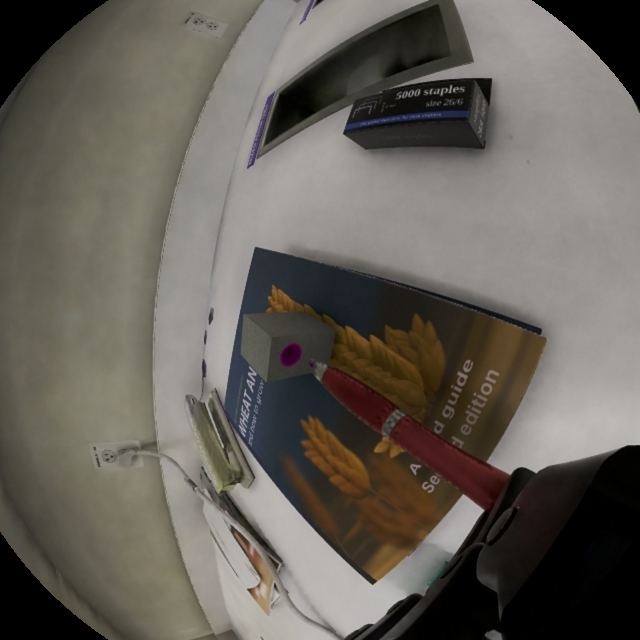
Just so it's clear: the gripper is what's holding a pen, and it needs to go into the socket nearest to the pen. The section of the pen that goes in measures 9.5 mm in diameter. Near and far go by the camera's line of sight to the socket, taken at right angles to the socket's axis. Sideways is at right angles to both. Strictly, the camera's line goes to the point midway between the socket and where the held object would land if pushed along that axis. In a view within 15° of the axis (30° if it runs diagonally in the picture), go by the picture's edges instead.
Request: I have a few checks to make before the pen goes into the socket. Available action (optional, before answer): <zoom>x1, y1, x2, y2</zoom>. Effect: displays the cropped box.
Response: <zoom>280, 290, 400, 410</zoom>
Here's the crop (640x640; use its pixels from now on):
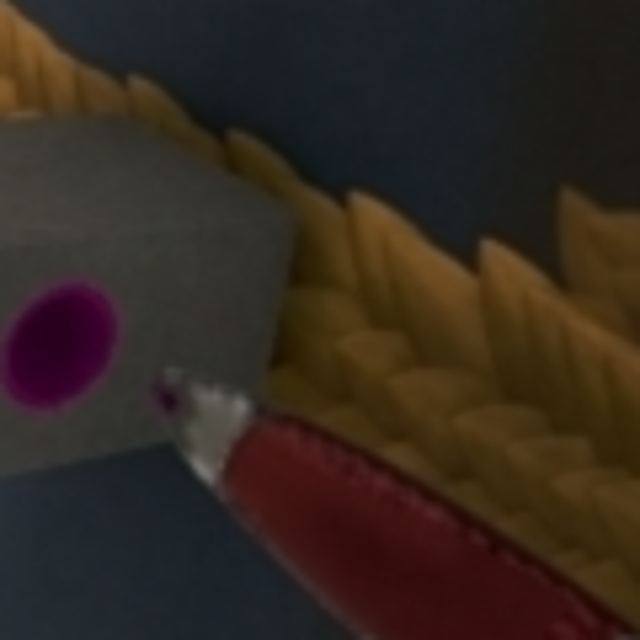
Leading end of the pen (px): (165, 386)
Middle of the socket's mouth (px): (59, 347)
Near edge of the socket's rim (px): (25, 321)
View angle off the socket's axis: 43.7°
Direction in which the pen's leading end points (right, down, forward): [-0.58, -0.31, 0.75]
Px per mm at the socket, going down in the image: 10.1
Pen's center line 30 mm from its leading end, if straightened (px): (392, 554)
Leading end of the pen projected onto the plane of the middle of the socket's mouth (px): (85, 324)

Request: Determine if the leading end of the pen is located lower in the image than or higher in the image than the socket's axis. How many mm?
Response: Higher, 3 mm

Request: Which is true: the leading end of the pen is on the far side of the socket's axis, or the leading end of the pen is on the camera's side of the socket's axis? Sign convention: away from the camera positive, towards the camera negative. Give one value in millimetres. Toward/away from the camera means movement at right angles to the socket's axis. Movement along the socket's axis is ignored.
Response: 1

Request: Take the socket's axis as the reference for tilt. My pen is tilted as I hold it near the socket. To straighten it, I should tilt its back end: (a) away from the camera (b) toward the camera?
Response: a

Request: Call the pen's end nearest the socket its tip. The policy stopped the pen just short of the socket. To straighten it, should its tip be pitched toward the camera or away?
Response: Its tip should be pitched toward the camera.
